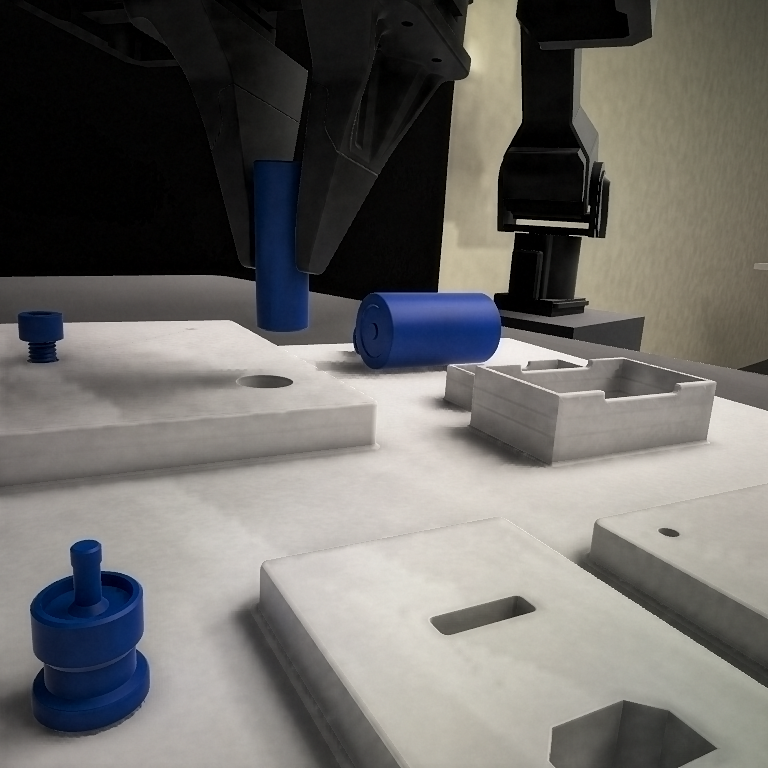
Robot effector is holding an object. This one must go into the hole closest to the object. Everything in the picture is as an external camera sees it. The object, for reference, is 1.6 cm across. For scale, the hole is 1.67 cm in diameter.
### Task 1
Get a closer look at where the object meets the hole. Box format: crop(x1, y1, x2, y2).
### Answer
crop(150, 140, 490, 480)
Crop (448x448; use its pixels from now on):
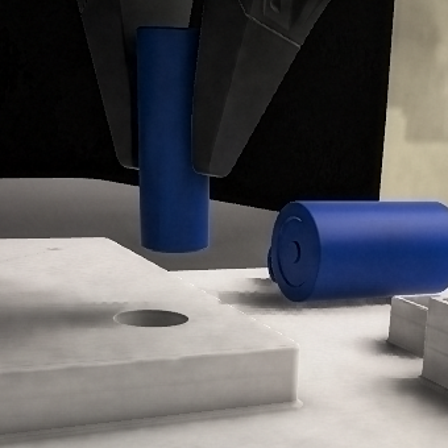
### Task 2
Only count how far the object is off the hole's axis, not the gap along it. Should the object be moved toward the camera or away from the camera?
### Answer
toward the camera
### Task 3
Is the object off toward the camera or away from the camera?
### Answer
away from the camera
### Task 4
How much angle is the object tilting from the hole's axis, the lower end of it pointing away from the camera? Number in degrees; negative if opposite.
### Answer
2
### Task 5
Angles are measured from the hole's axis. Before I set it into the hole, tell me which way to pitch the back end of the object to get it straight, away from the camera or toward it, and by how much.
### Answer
Away from the camera by 2°
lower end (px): x=175, y=246
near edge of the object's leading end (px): x=175, y=253
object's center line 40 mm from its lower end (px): x=173, y=70
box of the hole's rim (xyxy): [114, 309, 188, 326]
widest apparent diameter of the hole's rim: 74 px
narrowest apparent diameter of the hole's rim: 17 px
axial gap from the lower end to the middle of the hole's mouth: 15.4 mm
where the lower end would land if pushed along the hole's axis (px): x=173, y=309
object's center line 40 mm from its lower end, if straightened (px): x=179, y=70
